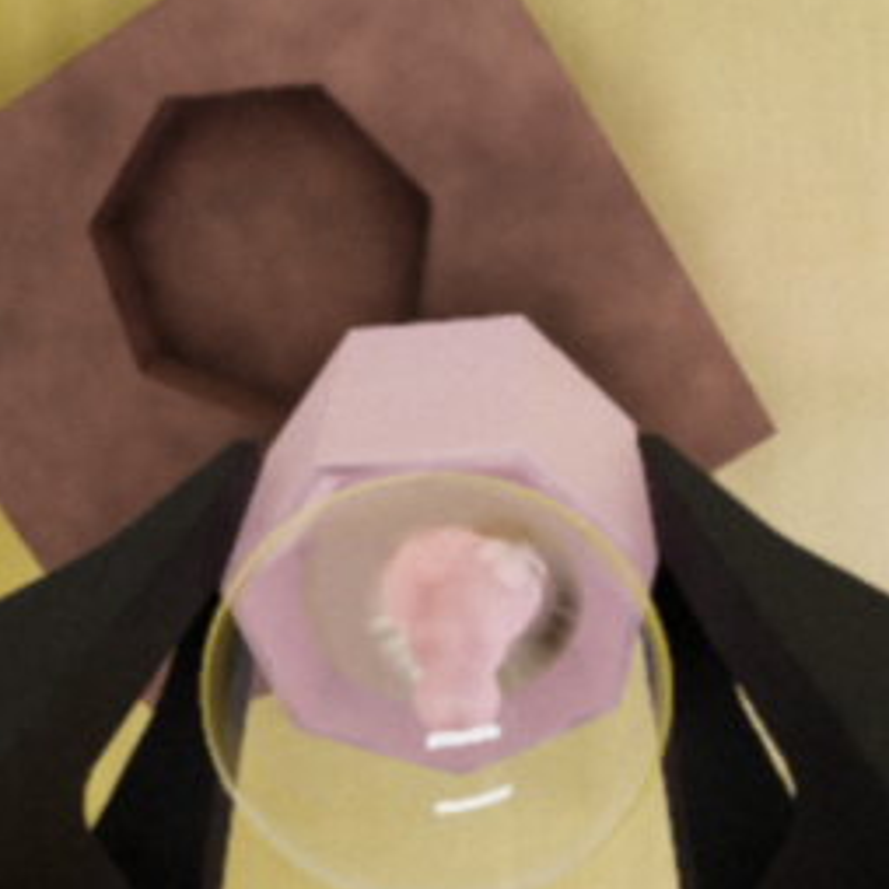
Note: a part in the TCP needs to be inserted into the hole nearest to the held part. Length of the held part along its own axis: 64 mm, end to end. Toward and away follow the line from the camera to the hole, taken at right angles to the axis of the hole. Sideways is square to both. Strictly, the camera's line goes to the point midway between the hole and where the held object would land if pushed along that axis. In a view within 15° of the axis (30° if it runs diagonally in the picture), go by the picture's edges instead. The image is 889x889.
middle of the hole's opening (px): (256, 256)
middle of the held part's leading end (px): (453, 476)
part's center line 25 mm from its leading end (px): (449, 578)
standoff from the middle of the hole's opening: 15.8 mm
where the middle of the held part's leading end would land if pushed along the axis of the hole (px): (456, 435)

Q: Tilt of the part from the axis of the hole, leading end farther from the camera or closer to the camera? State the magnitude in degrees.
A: 3.5° closer

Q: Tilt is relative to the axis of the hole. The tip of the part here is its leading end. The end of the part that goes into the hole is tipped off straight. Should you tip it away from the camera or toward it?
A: away

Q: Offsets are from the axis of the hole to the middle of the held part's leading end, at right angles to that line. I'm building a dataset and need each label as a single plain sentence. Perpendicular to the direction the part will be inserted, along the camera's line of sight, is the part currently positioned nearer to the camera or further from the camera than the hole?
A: It is positioned further from the camera.

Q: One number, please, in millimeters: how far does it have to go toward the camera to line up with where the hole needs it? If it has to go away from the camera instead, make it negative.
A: +11.6 mm

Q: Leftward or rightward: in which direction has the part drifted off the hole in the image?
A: Rightward

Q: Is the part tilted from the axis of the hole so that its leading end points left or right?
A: left
